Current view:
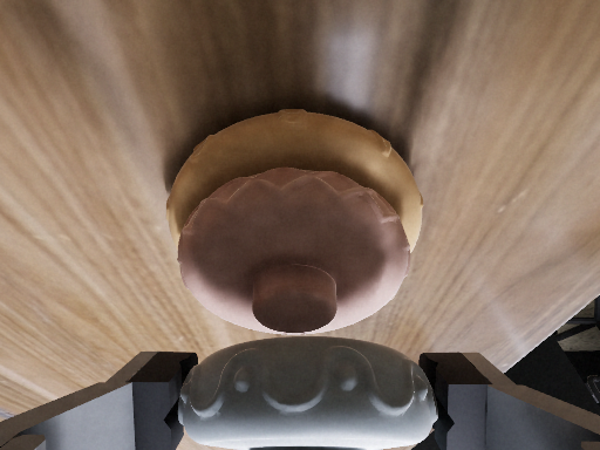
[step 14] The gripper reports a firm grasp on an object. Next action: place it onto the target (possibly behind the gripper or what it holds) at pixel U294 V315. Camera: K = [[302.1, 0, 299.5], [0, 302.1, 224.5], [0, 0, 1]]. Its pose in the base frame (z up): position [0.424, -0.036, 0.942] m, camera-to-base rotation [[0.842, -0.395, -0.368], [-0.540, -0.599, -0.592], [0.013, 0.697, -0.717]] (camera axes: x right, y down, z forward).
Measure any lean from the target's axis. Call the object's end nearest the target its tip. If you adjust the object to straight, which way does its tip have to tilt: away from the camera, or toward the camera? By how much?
Away from the camera, 7.1 degrees

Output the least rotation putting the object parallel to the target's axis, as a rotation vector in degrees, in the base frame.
[-6, 5, 0]

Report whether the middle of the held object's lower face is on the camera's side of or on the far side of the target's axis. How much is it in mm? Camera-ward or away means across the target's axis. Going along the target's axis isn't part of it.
1.9 mm to the far side

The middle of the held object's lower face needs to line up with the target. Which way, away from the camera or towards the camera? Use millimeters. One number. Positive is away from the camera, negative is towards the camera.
-1.9

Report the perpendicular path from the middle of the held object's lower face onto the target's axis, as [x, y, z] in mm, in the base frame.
[-1.7, 3.3, 0.0]

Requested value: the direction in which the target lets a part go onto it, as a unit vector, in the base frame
[0.00, 0.00, -1.00]
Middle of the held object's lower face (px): [306, 366]
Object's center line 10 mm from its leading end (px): [307, 409]
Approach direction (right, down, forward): [-0.01, -0.70, 0.72]
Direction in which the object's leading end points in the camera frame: [0.00, -0.78, 0.63]
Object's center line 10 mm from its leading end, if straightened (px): [307, 408]
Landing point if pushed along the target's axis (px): [305, 318]
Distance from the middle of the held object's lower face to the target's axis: 3.7 mm
